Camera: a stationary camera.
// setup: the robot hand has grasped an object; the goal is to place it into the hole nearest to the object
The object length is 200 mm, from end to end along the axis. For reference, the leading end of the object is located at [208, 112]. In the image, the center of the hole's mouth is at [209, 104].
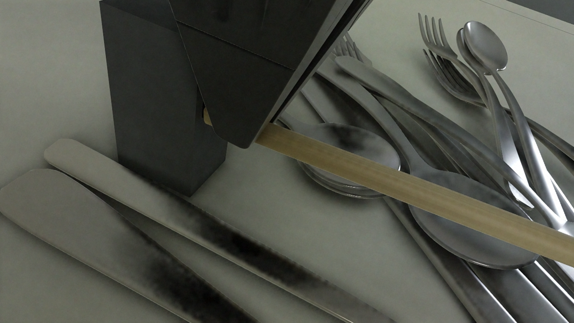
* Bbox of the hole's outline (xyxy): [201, 87, 217, 120]
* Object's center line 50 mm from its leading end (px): [368, 173]
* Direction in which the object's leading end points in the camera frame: [-0.89, -0.36, 0.29]
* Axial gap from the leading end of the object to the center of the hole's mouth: 2 mm
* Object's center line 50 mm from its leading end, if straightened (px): [365, 181]
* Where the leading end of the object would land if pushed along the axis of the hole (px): [202, 109]
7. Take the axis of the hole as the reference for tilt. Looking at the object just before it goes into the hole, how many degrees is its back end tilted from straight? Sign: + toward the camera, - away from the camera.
+7°
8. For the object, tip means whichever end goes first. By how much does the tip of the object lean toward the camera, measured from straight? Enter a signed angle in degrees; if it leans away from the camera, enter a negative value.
-7°
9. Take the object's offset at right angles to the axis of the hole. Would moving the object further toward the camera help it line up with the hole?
No
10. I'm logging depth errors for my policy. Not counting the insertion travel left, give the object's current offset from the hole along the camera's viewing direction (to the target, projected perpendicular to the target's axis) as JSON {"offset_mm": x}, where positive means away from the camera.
{"offset_mm": -3}
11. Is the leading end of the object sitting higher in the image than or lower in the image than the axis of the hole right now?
Lower
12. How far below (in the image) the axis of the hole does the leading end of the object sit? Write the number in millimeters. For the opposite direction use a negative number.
2
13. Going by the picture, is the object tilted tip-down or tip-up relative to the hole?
tip-down
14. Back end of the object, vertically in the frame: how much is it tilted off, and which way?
3°, up
